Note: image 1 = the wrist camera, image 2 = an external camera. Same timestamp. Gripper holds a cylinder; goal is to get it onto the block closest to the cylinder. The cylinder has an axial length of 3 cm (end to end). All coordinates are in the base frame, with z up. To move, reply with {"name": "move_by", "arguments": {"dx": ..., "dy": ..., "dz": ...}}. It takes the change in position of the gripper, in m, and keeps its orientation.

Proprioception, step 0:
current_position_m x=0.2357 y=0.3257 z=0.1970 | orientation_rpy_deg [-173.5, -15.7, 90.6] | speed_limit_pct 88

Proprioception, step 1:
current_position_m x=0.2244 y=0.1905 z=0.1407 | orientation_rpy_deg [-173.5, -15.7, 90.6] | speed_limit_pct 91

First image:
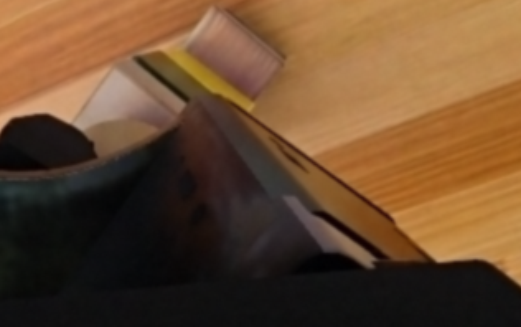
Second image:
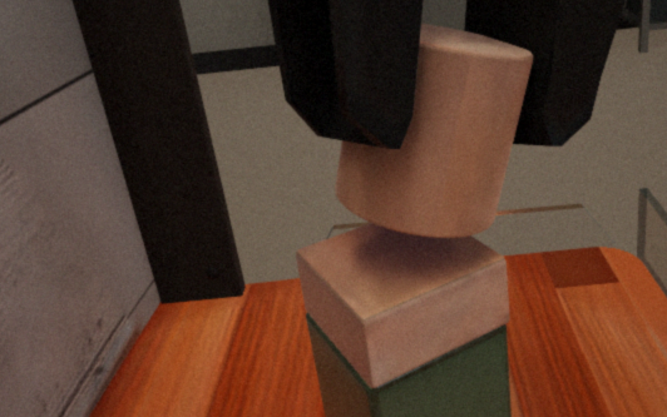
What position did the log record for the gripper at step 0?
x=0.2357 y=0.3257 z=0.1970
